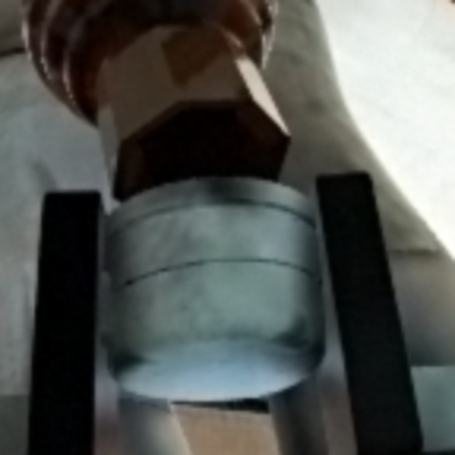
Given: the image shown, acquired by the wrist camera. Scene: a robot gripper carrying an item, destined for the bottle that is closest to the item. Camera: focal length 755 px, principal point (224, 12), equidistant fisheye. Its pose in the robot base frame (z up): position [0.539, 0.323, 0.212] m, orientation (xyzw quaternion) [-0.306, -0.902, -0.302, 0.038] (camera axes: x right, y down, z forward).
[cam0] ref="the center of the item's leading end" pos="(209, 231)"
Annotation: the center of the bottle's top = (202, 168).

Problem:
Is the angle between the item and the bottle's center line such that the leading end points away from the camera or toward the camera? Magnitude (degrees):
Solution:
toward, 11.3°
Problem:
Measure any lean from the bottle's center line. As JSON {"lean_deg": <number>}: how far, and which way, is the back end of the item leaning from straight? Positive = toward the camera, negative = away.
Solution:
{"lean_deg": -11.3}
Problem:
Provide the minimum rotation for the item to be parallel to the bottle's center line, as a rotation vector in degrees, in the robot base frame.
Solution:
[5, -16, 0]
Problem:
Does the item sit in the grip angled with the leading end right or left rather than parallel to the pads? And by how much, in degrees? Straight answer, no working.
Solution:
right, 0.2°
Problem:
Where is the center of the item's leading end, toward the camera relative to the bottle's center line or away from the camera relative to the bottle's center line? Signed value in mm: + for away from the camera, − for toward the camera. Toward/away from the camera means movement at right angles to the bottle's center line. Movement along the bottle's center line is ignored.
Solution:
8.1
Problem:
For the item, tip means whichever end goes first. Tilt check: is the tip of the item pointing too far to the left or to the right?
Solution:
right
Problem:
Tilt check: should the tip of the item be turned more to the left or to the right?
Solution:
left
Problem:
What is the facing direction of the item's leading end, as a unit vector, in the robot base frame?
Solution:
[-0.28, -0.09, -0.96]
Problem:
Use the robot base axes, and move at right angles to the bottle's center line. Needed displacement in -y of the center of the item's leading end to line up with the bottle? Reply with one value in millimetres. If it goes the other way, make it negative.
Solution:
7.0
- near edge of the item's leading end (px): (184, 176)
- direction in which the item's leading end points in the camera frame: [-0.06, -0.72, 0.69]
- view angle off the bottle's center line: 45.8°
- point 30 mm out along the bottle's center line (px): (270, 360)
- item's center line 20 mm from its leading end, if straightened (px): (251, 353)
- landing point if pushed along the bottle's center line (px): (203, 211)
